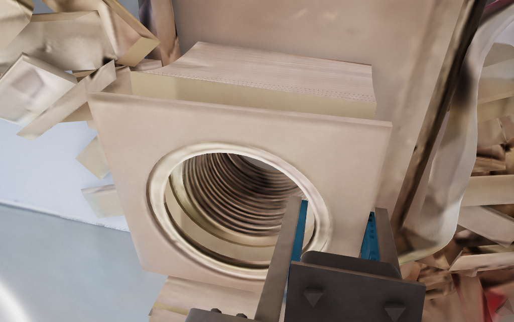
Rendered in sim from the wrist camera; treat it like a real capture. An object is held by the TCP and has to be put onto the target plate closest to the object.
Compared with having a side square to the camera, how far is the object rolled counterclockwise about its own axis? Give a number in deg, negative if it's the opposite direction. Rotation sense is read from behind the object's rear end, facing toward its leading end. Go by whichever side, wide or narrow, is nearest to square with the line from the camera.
16
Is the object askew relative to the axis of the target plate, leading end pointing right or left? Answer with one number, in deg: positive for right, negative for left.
-2
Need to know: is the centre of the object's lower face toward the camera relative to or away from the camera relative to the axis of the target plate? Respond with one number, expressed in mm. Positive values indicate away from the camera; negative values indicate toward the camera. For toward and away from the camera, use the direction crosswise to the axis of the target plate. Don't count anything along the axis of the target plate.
-7.7
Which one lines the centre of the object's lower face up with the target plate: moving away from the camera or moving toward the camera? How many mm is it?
away, 7.7 mm
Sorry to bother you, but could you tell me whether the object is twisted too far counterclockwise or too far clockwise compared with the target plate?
Counterclockwise
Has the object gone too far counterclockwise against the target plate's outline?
Yes
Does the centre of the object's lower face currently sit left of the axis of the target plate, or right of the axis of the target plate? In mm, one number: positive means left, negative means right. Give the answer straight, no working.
-2.1
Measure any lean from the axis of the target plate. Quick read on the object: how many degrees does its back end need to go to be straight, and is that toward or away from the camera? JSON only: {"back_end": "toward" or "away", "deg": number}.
{"back_end": "toward", "deg": 6}
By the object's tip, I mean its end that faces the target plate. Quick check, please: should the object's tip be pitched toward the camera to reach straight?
No
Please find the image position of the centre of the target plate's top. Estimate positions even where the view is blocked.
(243, 188)
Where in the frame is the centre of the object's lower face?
(237, 212)
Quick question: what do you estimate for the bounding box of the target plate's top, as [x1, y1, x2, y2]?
[128, 70, 378, 283]
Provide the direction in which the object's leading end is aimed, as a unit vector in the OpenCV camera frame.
[0.21, -0.62, 0.76]
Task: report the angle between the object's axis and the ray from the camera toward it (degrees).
49 deg
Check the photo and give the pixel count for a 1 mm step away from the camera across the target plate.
1.3
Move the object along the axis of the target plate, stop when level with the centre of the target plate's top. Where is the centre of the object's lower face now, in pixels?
(250, 180)
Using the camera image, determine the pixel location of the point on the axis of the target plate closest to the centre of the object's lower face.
(229, 220)
